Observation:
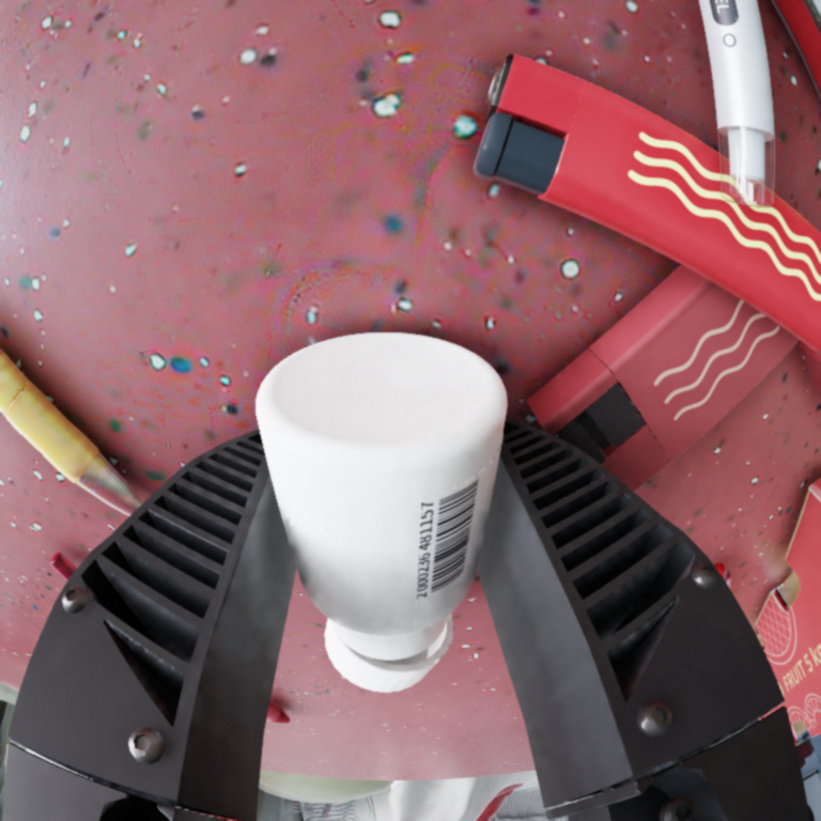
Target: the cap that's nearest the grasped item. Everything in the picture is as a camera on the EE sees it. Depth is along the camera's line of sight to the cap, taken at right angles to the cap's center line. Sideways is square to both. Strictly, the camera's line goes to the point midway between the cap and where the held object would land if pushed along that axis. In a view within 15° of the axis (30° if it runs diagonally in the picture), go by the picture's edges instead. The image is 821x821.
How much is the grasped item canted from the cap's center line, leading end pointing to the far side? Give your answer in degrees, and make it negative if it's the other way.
7
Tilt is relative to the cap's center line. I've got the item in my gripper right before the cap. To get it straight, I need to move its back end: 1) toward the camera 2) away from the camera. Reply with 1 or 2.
2
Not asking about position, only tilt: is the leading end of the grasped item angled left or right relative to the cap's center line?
right
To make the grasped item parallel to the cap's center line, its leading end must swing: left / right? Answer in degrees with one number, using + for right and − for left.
-14
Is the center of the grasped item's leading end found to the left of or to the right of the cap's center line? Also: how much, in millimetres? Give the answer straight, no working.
1.9 mm left
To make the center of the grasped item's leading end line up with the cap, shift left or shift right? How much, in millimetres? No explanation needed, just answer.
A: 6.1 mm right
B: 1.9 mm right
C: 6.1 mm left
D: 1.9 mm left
B
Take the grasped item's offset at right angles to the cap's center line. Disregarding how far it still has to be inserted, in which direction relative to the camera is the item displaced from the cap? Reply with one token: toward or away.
toward
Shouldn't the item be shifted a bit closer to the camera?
No
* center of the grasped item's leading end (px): [389, 607]
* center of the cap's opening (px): [394, 616]
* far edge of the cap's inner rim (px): [413, 578]
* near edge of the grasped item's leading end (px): [365, 656]
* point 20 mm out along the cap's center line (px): [419, 568]
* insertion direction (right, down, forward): [-0.28, 0.82, 0.49]
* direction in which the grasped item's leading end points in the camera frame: [-0.01, 0.84, 0.54]
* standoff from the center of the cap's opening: 6.9 mm
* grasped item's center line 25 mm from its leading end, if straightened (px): [423, 537]
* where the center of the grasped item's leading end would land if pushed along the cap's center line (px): [382, 622]
